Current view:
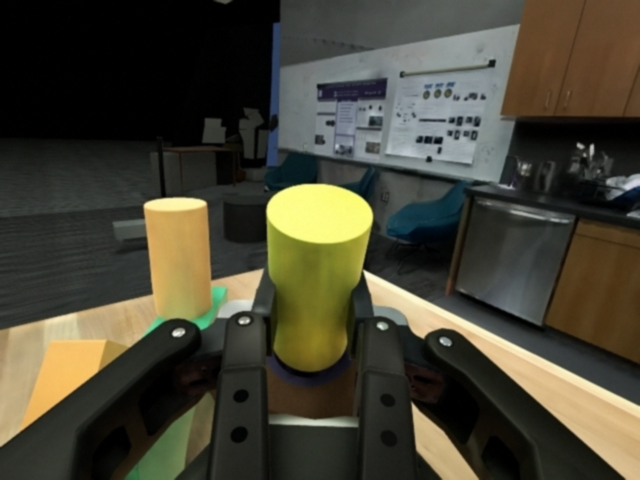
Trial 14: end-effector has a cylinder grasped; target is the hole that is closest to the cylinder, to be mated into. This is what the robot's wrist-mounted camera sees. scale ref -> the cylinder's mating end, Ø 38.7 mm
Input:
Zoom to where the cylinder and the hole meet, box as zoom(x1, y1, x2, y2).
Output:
zoom(200, 170, 510, 480)
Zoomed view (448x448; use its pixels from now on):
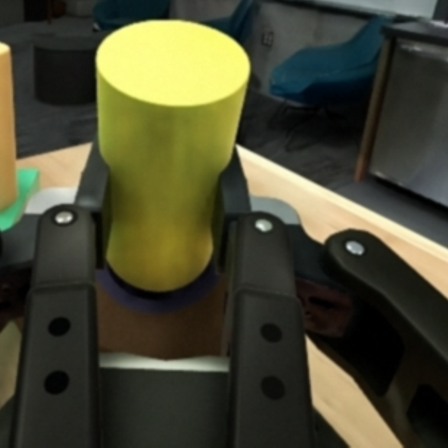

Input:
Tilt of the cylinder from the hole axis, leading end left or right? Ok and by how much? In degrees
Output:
8° left

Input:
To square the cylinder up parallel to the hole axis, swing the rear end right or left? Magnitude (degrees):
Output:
8° left

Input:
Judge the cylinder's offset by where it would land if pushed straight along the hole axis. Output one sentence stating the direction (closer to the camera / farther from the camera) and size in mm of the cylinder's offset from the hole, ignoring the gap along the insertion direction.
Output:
The cylinder is 3 mm closer to the camera.

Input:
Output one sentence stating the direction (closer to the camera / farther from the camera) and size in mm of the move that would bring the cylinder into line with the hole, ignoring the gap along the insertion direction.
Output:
Move it 3 mm farther from the camera.
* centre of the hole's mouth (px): (160, 244)
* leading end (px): (158, 239)
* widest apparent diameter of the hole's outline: 114 px
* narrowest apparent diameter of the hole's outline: 100 px
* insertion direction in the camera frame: [0.07, 0.77, 0.63]
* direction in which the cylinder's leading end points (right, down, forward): [-0.07, 0.78, 0.62]
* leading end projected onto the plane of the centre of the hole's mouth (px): (160, 250)
